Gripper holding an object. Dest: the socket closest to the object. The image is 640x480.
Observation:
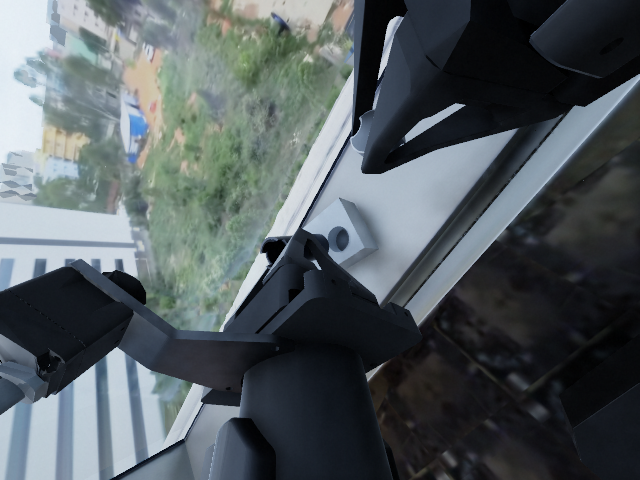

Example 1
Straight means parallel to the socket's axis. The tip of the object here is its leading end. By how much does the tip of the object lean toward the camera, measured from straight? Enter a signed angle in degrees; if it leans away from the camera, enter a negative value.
-7°
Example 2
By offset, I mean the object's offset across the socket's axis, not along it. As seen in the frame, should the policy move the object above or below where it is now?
Above
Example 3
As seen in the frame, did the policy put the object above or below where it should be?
Below
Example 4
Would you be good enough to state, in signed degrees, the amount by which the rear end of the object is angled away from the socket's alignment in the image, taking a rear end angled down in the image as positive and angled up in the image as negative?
+7°
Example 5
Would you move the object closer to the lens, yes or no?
Yes
